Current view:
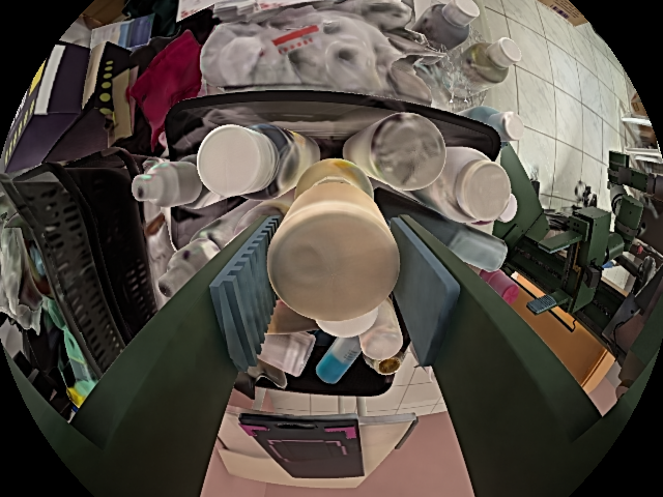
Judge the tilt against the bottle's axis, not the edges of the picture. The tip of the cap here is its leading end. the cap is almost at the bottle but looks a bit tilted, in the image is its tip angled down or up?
its tip is angled up.
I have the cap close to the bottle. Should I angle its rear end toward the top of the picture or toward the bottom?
Top
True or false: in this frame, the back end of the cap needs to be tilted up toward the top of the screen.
True
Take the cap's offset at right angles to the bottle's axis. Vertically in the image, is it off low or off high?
Low
